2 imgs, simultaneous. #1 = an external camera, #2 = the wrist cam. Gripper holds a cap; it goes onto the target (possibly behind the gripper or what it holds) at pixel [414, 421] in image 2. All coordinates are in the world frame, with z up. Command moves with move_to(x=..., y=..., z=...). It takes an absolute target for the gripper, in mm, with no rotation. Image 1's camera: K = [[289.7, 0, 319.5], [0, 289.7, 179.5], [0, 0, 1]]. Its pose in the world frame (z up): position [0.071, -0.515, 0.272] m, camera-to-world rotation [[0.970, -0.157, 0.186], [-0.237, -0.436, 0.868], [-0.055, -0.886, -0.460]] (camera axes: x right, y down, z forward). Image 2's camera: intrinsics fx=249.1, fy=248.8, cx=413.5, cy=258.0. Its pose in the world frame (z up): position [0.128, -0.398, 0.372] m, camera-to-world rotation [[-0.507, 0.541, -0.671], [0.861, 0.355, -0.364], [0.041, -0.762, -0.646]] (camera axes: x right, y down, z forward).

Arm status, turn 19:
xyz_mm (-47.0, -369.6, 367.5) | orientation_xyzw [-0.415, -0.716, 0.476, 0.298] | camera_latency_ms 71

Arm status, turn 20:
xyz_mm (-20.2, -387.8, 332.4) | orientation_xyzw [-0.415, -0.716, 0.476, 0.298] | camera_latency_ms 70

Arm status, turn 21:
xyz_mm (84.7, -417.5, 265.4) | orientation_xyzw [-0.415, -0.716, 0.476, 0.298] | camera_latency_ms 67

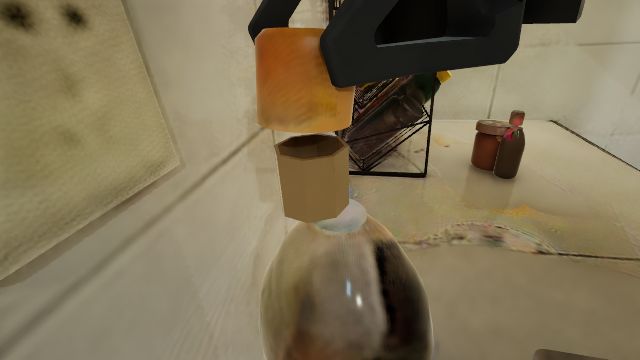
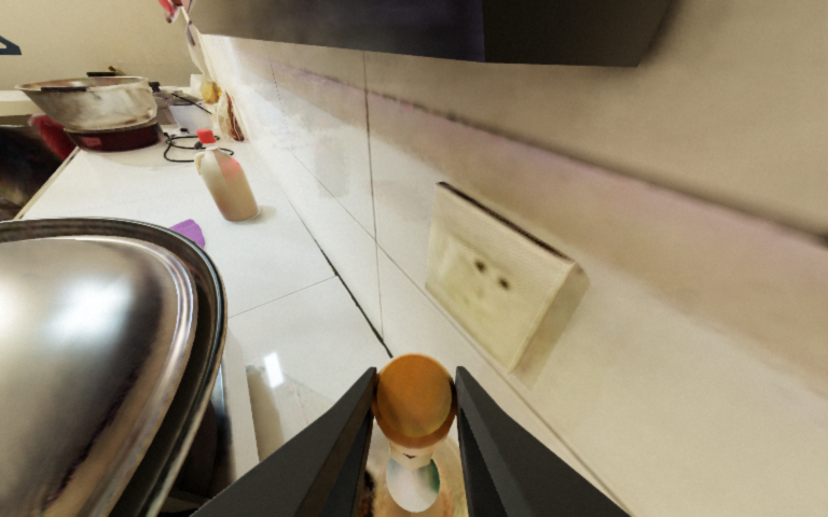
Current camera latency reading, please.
67 ms
